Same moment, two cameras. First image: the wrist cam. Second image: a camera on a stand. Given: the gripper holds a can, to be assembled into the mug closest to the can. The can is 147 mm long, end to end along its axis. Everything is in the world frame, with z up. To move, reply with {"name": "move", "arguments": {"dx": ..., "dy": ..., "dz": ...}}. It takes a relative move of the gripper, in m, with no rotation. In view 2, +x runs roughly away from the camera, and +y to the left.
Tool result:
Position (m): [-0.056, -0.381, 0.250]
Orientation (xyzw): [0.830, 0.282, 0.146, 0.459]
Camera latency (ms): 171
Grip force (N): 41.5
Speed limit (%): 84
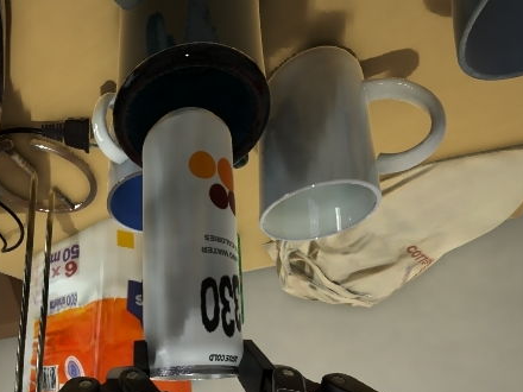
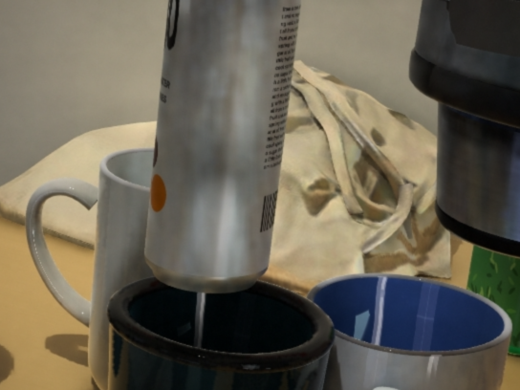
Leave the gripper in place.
{"name": "move", "arguments": {"dx": 0.000, "dy": 0.000, "dz": 0.000}}

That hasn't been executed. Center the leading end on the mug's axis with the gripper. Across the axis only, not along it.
{"name": "move", "arguments": {"dx": 0.012, "dy": -0.009, "dz": 0.000}}
